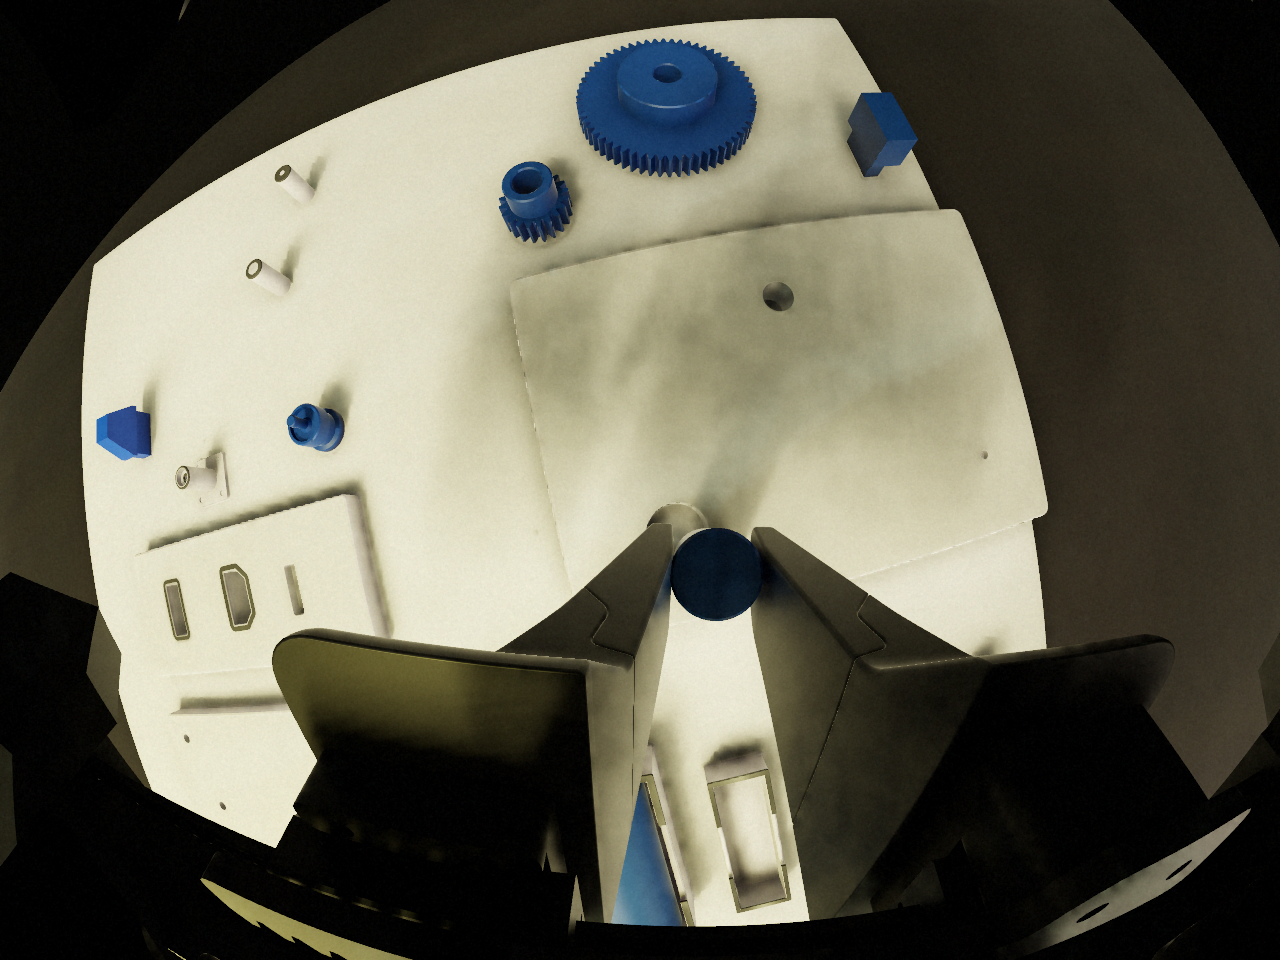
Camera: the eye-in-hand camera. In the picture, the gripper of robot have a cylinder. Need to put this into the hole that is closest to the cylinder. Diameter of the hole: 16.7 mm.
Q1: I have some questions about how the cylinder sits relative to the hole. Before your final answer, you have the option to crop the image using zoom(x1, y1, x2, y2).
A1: zoom(550, 500, 740, 690)
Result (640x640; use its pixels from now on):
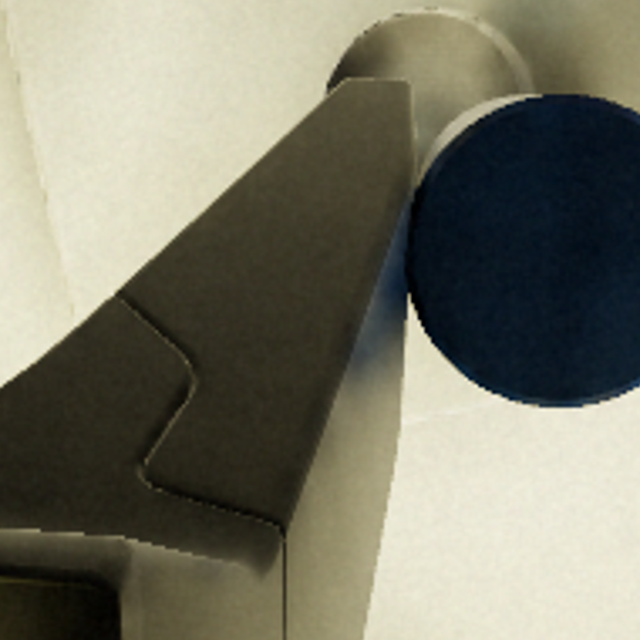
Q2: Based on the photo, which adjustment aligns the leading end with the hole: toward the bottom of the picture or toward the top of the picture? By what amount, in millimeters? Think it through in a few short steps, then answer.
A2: Leading end at [521, 200], hole at [430, 117]
Gap along the axis ≈ 3.0 mm
Pushed straight in, it lands at [517, 197]
Its miss has a component of 80.7 px toward the bottom of the picture
Scale that way ≈ 12.72 px/mm
Offset = 80.7 / 12.72 = 6.3 mm
So: up, 6.3 mm
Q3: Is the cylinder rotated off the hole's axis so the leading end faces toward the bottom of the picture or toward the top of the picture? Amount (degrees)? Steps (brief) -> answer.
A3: Leading end at [521, 200]
30 mm back along its center line: [542, 227]
If it were straight, that would be at [568, 243]
The difference has a component of 16.3 px toward the top of the picture
At about 16.31 px/mm, that's 16.3 / 16.31 = 1.0 mm
Its tail end leans asin(1.0 / 30) = 2° that way, so its leading end points toward the bottom of the picture
So: down, 2°
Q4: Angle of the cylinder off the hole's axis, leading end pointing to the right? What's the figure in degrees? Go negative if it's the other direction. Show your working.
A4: Leading end at [521, 200]
30 mm back along its center line: [542, 227]
If it were straight, that would be at [568, 243]
The difference has a component of 25.9 px to the left
At about 16.32 px/mm, that's 25.9 / 16.32 = 1.6 mm
Its tail end leans asin(1.6 / 30) = 3° that way, so its leading end points to the right
So: +3
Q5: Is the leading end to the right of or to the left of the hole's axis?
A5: right
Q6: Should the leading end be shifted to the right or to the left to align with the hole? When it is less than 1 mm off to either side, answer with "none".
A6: left
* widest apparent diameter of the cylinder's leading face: 210 px
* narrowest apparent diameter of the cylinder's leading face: 206 px
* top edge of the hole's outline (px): [430, 8]
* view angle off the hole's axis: 4°
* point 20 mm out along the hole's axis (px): [444, 129]
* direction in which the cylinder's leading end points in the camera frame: [0.07, 0.09, 0.99]
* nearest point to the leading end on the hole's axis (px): [432, 118]
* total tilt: 4°
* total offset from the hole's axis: 9.3 mm
